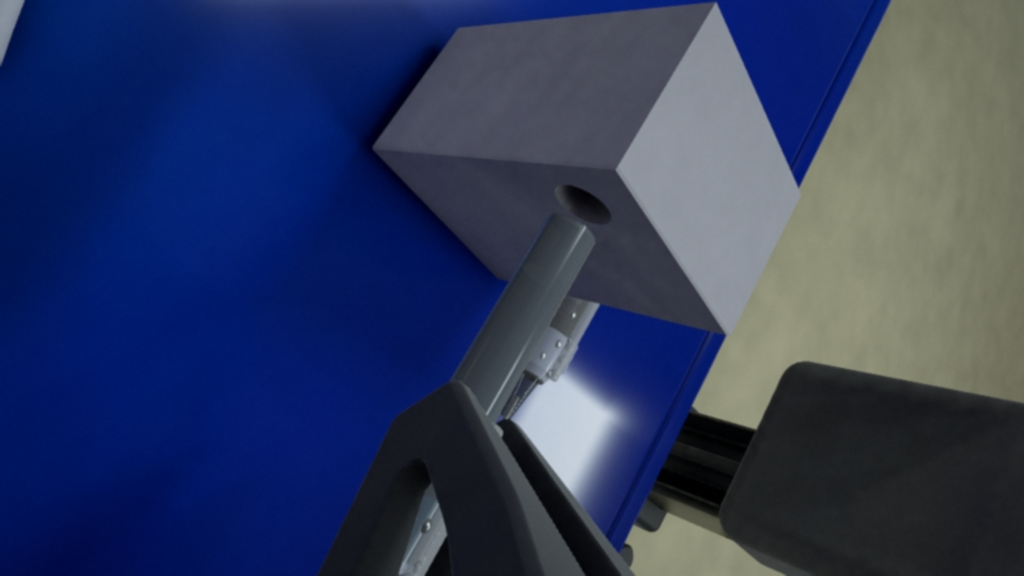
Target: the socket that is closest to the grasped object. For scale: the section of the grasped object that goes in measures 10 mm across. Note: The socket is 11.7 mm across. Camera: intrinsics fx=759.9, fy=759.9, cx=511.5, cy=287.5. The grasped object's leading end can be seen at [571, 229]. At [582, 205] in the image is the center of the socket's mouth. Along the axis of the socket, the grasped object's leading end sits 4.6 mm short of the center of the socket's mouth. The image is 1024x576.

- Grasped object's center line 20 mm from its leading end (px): [518, 320]
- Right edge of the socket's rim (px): [610, 221]
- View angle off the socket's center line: 65°
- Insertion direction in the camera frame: [0.50, -0.82, 0.28]
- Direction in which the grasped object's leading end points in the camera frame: [0.49, -0.83, 0.28]
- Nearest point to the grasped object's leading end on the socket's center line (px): [570, 225]
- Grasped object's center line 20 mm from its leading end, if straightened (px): [517, 319]
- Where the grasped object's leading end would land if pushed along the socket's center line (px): [583, 209]
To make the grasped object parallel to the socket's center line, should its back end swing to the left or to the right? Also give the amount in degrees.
1° left
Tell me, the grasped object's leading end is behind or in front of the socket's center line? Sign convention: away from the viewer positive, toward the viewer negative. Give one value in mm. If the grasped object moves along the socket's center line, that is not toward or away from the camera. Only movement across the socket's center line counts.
1.5
